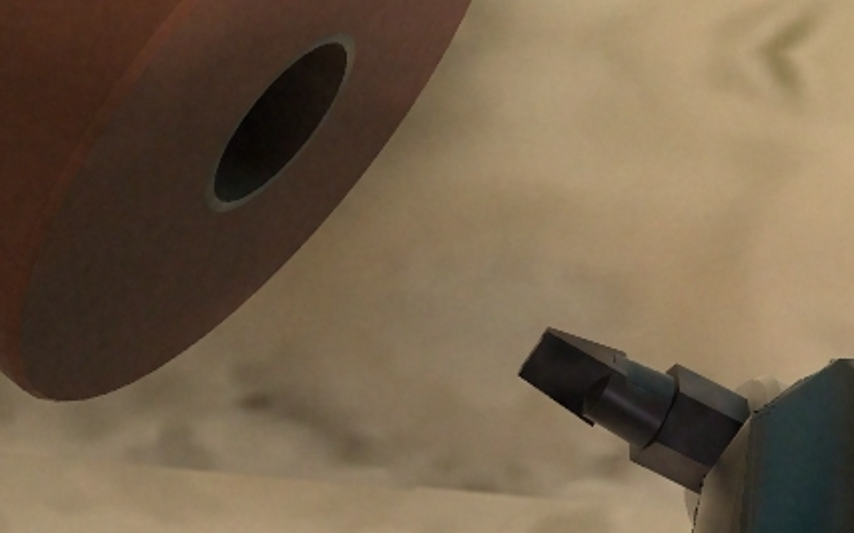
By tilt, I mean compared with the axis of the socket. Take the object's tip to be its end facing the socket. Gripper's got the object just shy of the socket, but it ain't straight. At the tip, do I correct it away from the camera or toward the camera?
Away

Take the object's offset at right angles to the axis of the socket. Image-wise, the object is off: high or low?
Low

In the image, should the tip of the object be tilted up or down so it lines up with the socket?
up

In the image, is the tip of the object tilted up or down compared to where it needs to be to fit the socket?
down

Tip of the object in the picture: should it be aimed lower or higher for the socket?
higher
